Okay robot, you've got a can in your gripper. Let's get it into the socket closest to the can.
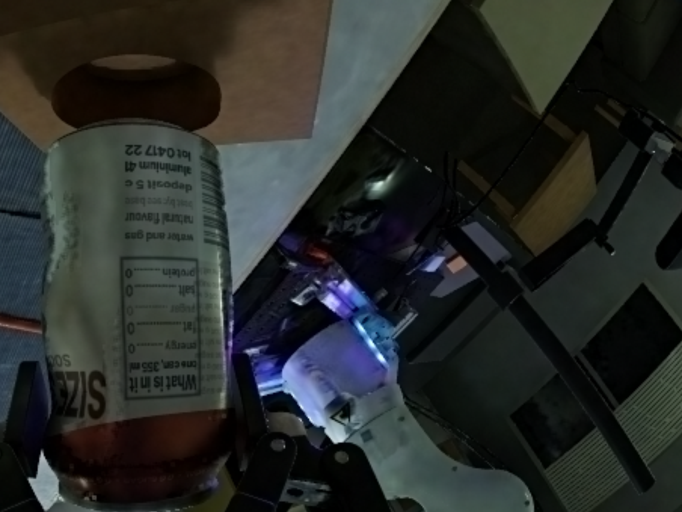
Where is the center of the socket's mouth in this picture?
(139, 103)

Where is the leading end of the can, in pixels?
(136, 148)

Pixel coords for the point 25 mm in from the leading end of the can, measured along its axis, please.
(137, 212)

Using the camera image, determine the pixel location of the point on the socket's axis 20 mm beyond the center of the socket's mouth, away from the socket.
(139, 148)

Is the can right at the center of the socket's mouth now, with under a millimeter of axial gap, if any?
no

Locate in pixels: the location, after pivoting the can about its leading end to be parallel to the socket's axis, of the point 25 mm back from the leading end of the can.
(137, 212)

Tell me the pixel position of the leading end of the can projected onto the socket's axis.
(140, 156)

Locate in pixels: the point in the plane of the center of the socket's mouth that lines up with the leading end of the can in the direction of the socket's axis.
(135, 94)

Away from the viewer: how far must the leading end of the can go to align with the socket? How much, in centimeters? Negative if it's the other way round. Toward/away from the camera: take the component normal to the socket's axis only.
0.73

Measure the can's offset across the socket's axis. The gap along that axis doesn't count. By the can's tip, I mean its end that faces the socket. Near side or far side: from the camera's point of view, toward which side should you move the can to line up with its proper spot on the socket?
Far side
